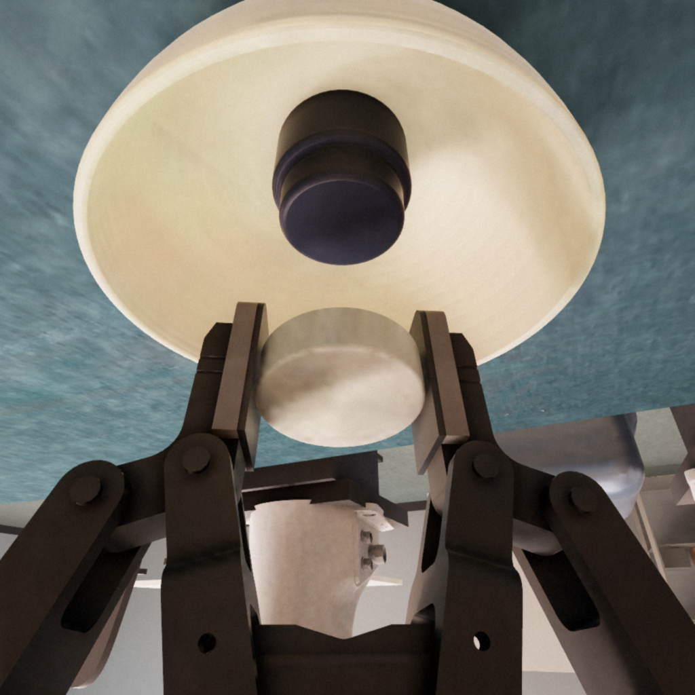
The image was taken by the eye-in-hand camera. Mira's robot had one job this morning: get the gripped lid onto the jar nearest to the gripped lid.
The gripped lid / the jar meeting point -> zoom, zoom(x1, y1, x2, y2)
zoom(130, 50, 530, 450)
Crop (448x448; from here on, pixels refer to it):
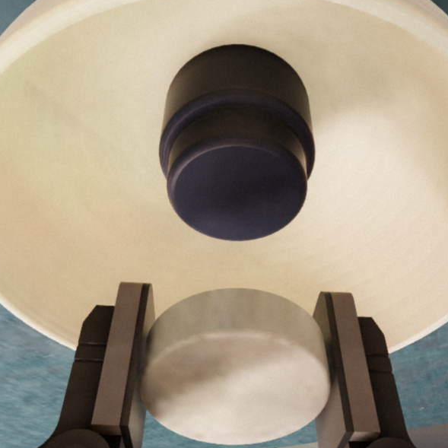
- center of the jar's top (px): (237,197)
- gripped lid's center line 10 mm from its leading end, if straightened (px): (235,392)
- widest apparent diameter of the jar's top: 140 px
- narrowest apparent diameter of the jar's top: 103 px
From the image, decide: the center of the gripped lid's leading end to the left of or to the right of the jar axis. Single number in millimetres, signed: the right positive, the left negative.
0
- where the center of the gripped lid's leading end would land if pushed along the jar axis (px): (235,230)
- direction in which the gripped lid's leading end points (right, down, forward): [-0.02, -0.73, 0.68]
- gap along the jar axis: 37 mm
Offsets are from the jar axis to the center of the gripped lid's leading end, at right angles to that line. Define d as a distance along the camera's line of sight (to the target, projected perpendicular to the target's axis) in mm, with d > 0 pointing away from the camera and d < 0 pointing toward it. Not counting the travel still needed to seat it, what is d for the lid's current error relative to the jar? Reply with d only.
12
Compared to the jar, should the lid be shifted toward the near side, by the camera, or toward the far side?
Toward the near side, 12 mm.
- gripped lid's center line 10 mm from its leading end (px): (235,387)
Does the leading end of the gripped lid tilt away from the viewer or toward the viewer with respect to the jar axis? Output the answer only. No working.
away
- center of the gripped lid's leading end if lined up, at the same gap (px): (237,325)
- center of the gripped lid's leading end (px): (235,352)
